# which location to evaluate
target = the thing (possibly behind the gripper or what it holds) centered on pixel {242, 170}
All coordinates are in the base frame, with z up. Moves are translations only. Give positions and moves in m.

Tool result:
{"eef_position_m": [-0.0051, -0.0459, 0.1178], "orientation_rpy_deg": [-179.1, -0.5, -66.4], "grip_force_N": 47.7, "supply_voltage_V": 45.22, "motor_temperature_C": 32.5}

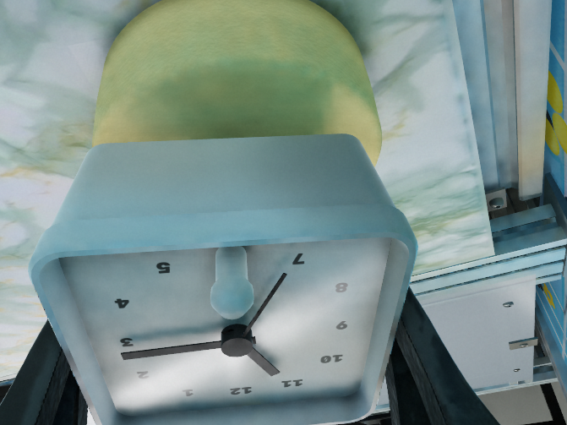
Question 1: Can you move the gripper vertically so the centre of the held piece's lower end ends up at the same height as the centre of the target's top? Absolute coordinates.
[-0.0051, -0.0459, 0.0887]
